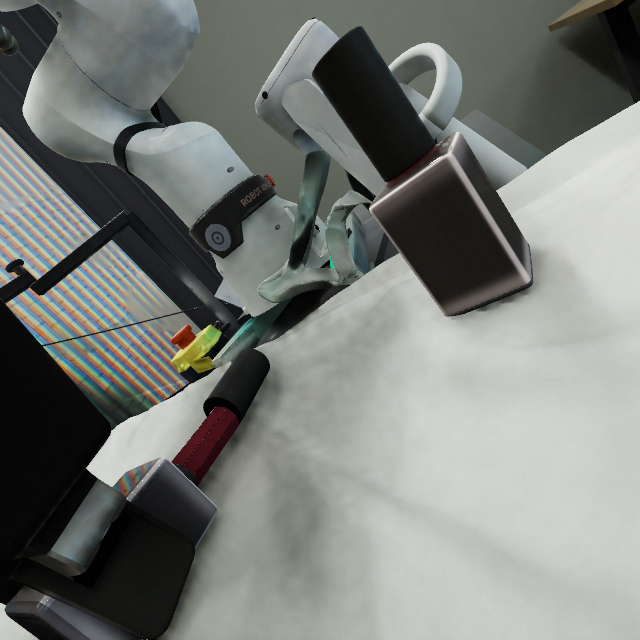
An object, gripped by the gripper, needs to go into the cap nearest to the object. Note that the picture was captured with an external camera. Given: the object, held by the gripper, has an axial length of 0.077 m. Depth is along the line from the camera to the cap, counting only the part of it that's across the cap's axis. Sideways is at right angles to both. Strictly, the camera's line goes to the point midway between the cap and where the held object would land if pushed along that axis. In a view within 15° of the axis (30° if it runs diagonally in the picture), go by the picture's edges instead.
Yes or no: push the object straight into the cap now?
No. Swing the object's back end 5 degrees to the right and 4 degrees nearer to the camera, pivoting on its leading end. Shift the object 2 mm to the left. Then push it straight in.
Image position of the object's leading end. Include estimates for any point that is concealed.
[225, 418]
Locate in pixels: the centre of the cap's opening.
[222, 413]
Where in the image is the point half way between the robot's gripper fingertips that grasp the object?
[146, 590]
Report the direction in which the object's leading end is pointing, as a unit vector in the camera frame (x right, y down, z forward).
[0.33, -0.50, 0.80]
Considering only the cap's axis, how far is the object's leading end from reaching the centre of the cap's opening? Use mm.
2 mm
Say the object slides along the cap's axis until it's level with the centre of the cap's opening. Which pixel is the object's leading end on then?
[226, 415]
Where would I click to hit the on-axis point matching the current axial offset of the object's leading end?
[220, 415]
